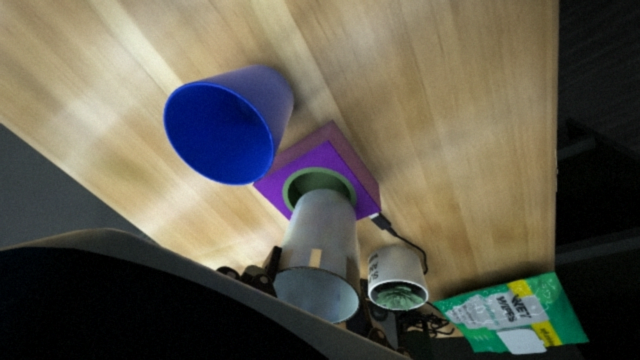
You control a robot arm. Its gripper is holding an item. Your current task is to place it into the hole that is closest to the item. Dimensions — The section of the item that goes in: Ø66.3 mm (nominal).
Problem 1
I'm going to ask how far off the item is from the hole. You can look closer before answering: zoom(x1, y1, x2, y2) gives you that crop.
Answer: zoom(190, 90, 440, 340)
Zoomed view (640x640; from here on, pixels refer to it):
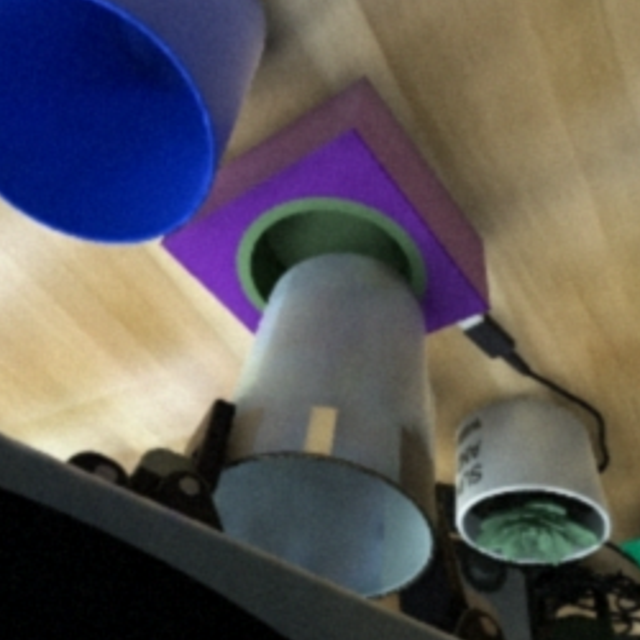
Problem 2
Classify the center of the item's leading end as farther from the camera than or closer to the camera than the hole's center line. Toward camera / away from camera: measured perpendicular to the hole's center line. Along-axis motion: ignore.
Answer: Farther
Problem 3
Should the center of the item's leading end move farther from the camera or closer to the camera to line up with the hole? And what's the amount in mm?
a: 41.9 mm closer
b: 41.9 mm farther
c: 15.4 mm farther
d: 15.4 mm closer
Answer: d
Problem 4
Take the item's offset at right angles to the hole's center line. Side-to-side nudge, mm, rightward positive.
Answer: -9.5 mm
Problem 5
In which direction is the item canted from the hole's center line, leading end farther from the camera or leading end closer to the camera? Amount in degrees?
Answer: Farther, 5 degrees
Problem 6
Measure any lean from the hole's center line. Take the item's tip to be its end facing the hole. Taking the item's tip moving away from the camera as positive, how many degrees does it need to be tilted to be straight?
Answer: -5°
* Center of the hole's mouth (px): (329, 277)
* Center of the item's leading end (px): (346, 313)
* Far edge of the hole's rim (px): (320, 332)
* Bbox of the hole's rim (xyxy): [250, 209, 412, 334]
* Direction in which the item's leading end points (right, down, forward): [0.12, -0.52, 0.85]
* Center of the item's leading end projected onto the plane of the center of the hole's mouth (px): (347, 307)
